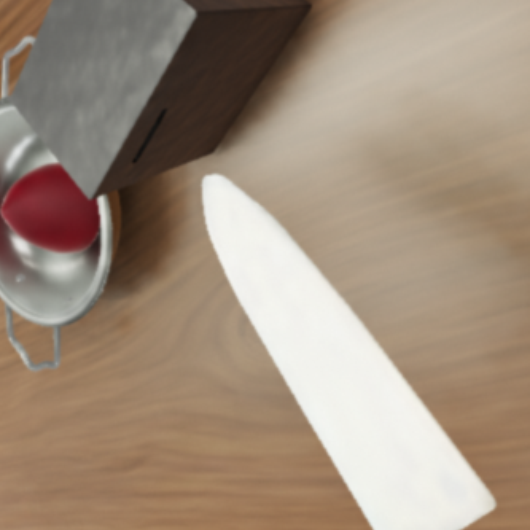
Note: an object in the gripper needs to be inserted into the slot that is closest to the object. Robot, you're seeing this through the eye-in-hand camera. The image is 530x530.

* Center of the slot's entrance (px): [149, 136]
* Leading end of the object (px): [205, 177]
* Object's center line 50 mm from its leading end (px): [320, 359]
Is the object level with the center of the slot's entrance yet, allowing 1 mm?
No
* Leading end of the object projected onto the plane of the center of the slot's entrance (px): [144, 112]
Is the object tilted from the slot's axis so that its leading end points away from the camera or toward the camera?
Away
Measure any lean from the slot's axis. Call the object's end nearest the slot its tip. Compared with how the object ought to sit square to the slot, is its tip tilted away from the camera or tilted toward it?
Away from the camera
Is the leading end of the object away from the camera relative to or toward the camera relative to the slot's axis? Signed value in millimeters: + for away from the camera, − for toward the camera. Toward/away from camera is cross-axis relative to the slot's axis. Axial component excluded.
-15
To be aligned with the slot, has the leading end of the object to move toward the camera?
No
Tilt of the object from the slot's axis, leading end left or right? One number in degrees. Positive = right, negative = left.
10
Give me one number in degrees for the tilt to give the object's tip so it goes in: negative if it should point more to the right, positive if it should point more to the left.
+10°
